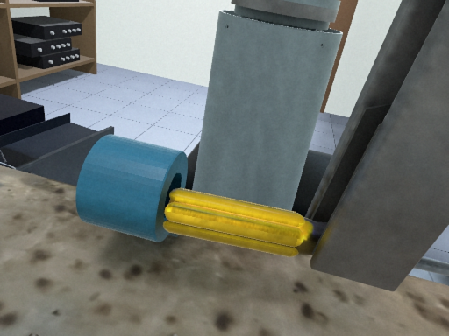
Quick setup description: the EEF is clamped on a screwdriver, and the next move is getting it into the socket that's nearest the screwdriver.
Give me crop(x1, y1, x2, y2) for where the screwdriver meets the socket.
crop(130, 76, 390, 336)
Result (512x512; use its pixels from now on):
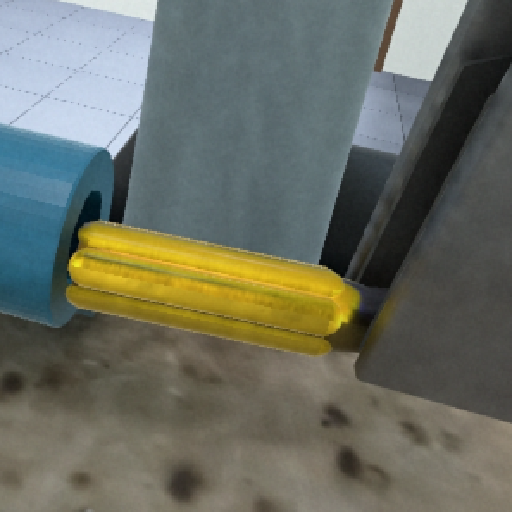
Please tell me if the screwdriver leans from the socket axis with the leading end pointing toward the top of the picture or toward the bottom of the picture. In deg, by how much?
down, 2.3 degrees
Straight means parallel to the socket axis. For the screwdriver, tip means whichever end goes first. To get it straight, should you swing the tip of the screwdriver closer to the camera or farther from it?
farther
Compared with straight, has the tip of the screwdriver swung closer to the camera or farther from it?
closer
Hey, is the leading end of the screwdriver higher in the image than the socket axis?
no
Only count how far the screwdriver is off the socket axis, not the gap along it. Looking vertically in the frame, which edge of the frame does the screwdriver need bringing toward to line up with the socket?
The top edge
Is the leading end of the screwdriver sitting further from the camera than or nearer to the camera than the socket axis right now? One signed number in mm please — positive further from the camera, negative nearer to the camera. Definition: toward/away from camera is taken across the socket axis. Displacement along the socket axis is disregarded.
-9.3
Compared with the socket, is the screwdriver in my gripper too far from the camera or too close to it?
It's too close to the camera.
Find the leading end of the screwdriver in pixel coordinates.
(75, 260)
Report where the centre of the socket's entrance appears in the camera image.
(85, 237)
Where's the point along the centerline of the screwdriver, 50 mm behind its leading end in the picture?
(335, 315)
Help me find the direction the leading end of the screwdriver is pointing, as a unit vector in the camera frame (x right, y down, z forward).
[-0.98, -0.21, 0.00]
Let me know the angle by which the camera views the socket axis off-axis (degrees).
76.4 degrees
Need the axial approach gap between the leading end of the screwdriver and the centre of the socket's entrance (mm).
1.5 mm
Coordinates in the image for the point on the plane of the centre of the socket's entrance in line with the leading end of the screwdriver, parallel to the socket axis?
(67, 258)
